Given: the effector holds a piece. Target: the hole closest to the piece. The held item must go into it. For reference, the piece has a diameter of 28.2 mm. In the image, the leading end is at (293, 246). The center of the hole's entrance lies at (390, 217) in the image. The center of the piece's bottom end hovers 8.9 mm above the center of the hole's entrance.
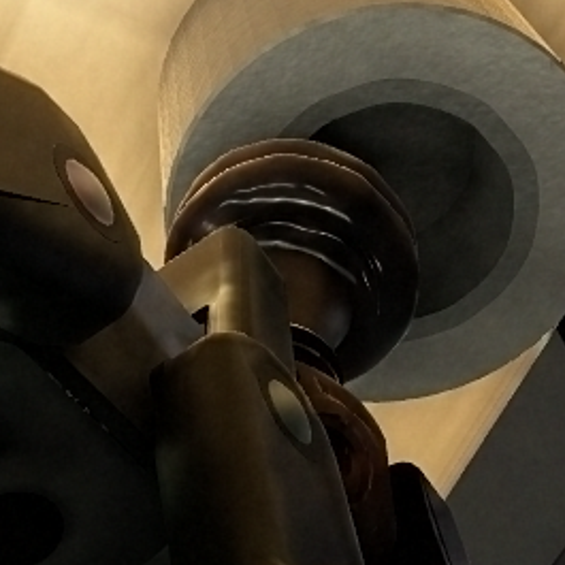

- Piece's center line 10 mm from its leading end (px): (288, 289)
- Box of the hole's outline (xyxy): [266, 102, 514, 323]
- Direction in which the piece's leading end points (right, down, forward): [0.15, -0.31, 0.94]
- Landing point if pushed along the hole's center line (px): (284, 209)
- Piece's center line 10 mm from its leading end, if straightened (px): (304, 293)

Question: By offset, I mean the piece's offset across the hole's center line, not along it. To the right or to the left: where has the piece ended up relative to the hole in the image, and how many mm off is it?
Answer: To the left, 12.0 mm

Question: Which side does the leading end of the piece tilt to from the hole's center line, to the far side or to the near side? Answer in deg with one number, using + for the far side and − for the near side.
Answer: +5

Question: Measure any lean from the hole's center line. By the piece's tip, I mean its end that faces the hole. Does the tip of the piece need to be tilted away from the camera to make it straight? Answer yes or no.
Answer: no

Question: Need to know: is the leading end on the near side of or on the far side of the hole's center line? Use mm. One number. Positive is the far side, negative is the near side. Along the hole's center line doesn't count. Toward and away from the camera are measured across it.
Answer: -5.3

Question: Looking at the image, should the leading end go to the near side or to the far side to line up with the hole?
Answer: Far side

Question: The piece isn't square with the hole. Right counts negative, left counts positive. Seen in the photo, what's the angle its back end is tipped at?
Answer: 9°

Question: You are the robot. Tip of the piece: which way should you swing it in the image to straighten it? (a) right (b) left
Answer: b
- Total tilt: 10°
